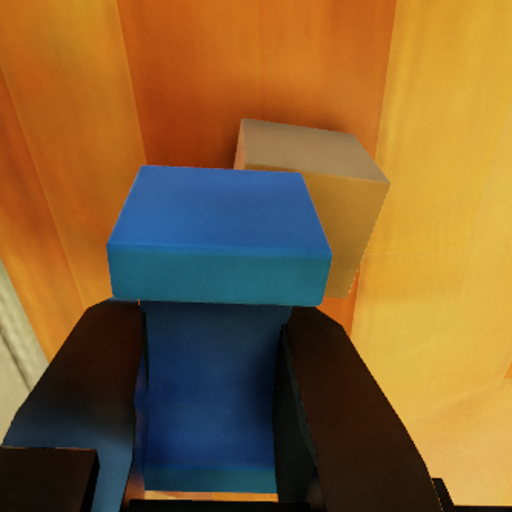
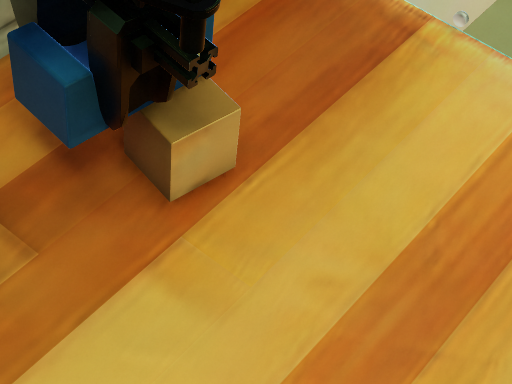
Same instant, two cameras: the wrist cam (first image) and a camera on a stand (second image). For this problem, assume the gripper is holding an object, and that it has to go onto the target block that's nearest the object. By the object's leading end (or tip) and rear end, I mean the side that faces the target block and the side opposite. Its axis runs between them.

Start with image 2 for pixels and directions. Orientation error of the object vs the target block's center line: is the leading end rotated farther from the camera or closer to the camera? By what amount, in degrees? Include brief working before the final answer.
Leading end at [115, 84]
10 mm back along its center line: [115, 62]
If it were straight, that would be at [114, 62]
The difference has a component of 0.1 px farther from the camera
At about 2.08 px/mm, that's 0.1 / 2.08 = 0.0 mm
Its rear end leans asin(0.0 / 10) = 0° that way
=> 0°

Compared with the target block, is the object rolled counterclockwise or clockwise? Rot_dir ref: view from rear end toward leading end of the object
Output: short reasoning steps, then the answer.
Across its leading end, its midline runs from [41, 124] to [182, 48]
Matched to the target block, that would run from [36, 119] to [187, 52]
So it's rolled about 5° counterclockwise
=> Counterclockwise

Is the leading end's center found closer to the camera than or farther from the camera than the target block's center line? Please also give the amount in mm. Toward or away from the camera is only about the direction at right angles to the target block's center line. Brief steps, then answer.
Image 2: leading end at [115, 84], target block at [181, 99]
Image 1: leading end at [215, 297], target block at [301, 238]
Let g be the gap along the axis, d the offset away from image 2's camera, and s the offset to the right in image 2
s ≈ -22.1 mm
In image 2 it looks 4.2 mm out along the axis: 0.71 g + 0.7 d + 0.03 s = 4.2
In image 1 it looks 7.3 mm out along the axis: 0.53 g - 0.74 d - 0.41 s = 7.3
Solving: g = 2.6 mm, d = 4.3 mm
=> Farther, 4.3 mm

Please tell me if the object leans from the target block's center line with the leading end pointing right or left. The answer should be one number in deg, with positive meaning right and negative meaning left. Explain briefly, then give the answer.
Leading end at [115, 84]
10 mm back along its center line: [115, 62]
If it were straight, that would be at [114, 62]
The difference has a component of 0.6 px right
At about 3.09 px/mm, that's 0.6 / 3.09 = 0.2 mm
Its rear end leans asin(0.2 / 10) = 1° that way, so its leading end points left
=> -1

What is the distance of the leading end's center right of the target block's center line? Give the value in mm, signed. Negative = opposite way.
-22.1

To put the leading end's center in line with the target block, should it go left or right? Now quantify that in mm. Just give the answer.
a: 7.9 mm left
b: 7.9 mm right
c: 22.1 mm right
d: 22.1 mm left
c
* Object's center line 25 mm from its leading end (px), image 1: [213, 385]
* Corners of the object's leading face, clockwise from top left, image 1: [139, 162], [302, 170], [268, 389], [154, 386]
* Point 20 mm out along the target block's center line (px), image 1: [317, 299]
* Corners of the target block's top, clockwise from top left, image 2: [120, 91], [191, 58], [243, 108], [170, 144]
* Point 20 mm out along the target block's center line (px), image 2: [183, 55]
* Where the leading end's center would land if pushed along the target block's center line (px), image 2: [115, 90]
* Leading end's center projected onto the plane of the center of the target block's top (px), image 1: [216, 289]
